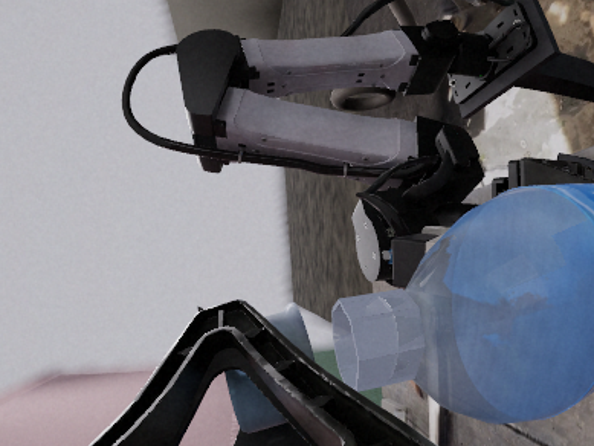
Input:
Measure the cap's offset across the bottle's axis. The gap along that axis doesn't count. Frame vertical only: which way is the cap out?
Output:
Toward the bottom
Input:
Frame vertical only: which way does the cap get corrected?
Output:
Toward the top
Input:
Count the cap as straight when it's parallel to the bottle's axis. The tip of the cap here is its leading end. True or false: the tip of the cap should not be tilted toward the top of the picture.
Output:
True
